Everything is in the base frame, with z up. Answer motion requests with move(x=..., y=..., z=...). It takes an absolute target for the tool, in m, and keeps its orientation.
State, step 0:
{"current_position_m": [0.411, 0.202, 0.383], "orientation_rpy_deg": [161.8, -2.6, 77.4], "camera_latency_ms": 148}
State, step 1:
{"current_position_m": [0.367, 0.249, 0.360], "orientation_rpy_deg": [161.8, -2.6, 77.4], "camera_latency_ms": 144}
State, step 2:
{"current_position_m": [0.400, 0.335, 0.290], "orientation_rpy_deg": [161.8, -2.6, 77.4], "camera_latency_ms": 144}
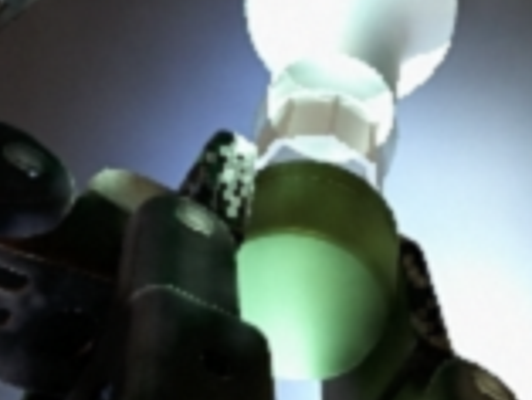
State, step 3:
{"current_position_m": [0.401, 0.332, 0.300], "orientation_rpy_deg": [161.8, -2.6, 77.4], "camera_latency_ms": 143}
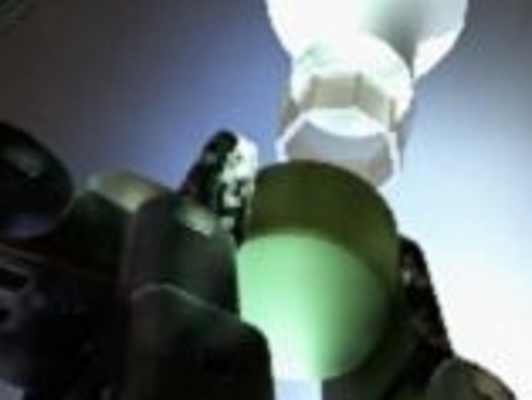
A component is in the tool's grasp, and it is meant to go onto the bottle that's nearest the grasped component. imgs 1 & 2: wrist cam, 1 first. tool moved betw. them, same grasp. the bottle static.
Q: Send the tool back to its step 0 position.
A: move(x=0.411, y=0.202, z=0.383)
